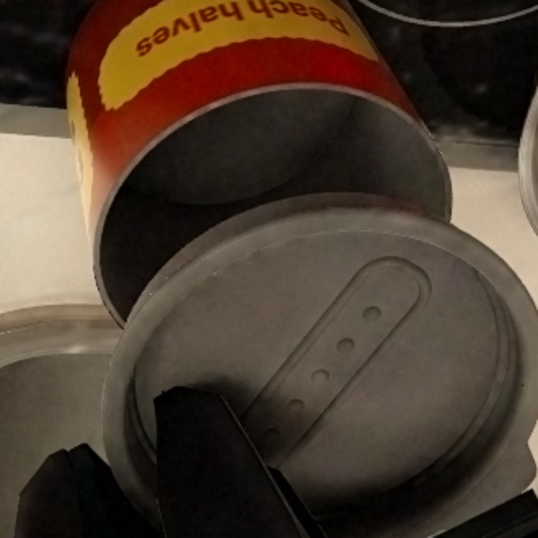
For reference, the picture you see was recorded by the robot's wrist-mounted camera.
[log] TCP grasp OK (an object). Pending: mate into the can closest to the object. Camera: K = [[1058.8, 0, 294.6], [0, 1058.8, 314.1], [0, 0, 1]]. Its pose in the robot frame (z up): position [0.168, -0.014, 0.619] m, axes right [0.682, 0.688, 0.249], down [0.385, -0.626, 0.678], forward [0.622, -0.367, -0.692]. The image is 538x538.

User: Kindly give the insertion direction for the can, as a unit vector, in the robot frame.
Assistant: [0.00, 0.00, -1.00]
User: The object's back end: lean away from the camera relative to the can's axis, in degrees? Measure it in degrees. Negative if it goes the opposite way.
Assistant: -11
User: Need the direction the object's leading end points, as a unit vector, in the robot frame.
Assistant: [0.19, -0.07, -0.98]
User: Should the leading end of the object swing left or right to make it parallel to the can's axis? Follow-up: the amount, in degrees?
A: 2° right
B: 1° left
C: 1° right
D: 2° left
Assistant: D
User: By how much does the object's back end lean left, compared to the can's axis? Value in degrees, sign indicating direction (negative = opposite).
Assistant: 2
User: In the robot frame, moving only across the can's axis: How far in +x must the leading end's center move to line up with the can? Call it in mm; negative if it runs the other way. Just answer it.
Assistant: 3.4
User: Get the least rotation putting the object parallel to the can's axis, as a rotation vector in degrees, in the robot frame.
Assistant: [4, 11, 0]
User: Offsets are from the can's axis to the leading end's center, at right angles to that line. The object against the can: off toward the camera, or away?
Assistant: toward the camera
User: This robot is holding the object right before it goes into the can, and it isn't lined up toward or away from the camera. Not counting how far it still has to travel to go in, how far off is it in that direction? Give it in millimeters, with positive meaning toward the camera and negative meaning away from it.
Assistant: +3.3 mm
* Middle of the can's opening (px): (278, 243)
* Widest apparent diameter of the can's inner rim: 356 px
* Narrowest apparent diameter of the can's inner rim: 265 px
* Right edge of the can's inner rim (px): (444, 181)
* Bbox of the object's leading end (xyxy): [113, 189, 512, 518]
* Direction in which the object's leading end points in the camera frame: [-0.17, -0.55, 0.82]
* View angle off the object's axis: 38°
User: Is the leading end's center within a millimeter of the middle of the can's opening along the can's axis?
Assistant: No
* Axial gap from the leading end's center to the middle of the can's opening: 33.8 mm
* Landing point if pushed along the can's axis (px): (267, 232)
